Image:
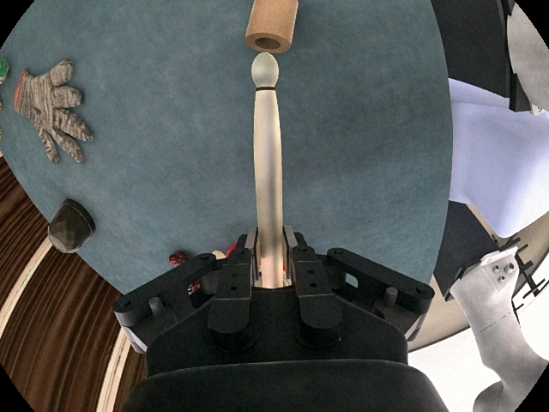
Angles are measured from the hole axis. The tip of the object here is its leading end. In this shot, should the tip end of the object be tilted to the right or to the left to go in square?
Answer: It should be tilted to the right.
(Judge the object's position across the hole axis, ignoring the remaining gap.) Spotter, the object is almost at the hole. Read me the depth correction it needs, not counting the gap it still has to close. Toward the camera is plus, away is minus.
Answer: -11 mm
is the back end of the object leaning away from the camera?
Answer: yes
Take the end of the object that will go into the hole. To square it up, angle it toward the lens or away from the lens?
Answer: Away from the lens
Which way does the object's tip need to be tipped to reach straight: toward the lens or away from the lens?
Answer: Away from the lens, by 9°.
